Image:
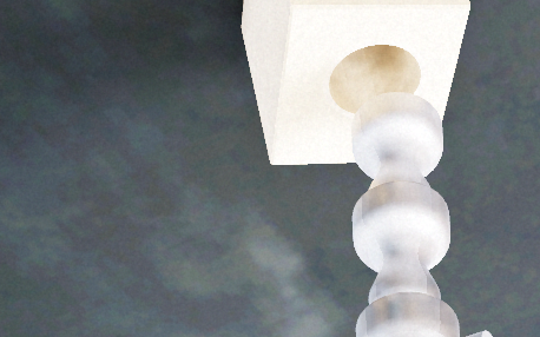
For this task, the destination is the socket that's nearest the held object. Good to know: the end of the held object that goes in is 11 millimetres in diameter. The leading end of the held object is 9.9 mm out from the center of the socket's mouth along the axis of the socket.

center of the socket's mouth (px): (375, 80)
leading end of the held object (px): (396, 126)
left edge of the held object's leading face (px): (352, 134)
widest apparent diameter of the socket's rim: 93 px
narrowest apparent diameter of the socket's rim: 68 px
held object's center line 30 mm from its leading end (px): (405, 305)
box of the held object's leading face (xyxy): [351, 89, 441, 160]
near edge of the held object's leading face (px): (387, 90)
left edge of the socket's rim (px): (329, 93)
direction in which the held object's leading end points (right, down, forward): [-0.06, -0.73, 0.68]
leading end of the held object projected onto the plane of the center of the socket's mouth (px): (380, 70)
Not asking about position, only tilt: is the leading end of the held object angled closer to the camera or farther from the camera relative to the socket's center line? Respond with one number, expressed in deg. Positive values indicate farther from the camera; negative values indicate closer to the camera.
8
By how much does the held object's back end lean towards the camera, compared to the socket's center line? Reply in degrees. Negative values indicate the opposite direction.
8
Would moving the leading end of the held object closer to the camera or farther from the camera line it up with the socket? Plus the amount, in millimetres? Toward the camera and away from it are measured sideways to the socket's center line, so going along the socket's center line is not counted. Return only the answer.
farther, 1.4 mm
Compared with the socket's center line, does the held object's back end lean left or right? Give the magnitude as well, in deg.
left, 9°
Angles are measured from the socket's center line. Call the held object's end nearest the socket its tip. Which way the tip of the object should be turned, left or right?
It should be turned to the left.
